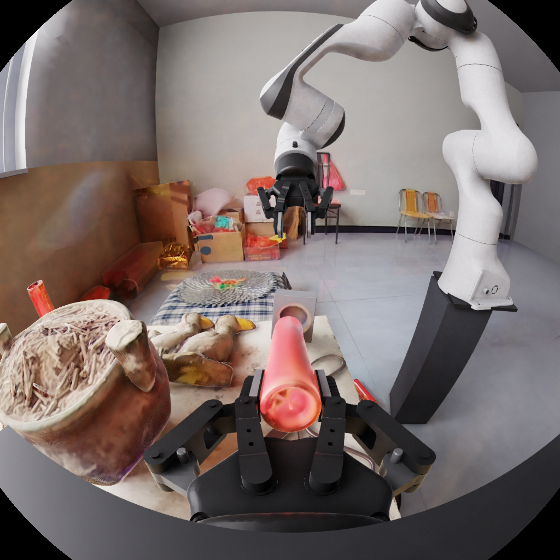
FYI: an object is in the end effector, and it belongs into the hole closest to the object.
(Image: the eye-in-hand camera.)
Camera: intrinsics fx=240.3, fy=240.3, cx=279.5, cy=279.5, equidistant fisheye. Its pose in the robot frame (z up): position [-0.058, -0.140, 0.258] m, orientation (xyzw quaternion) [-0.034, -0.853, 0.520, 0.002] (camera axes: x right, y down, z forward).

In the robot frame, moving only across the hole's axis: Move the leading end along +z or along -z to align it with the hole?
+z

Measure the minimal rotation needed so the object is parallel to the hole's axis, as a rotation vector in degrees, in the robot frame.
[-6, 2, -3]

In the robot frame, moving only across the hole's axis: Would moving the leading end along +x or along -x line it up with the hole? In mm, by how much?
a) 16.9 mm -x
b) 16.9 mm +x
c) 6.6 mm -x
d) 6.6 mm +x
c

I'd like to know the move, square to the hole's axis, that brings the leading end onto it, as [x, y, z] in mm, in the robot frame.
[-6.6, -3.2, 11.8]

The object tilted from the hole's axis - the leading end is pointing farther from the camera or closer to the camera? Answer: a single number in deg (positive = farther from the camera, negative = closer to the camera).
+6

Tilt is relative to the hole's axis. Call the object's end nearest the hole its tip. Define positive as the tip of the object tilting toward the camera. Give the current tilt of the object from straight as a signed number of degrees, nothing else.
-6

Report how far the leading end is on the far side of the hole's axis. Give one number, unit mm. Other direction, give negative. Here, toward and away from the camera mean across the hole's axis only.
+13.0

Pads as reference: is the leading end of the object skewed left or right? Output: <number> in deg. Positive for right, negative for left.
-1

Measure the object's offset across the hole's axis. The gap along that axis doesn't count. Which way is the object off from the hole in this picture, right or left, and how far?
Left, 5.1 mm

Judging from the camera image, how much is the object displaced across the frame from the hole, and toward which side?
5.1 mm toward the left

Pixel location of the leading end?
(288, 329)

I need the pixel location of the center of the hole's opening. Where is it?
(293, 319)

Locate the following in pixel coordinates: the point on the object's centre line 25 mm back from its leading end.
(288, 334)

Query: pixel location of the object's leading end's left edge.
(274, 328)

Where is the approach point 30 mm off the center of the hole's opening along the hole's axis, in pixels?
(292, 327)

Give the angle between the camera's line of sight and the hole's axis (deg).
18

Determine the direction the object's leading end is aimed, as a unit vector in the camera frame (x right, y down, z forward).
[0.02, -0.05, 1.00]

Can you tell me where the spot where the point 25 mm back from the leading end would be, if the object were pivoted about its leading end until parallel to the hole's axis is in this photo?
(287, 336)

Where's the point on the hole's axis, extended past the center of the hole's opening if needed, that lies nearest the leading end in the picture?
(293, 320)

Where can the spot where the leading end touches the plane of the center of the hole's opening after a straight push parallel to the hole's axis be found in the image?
(288, 328)
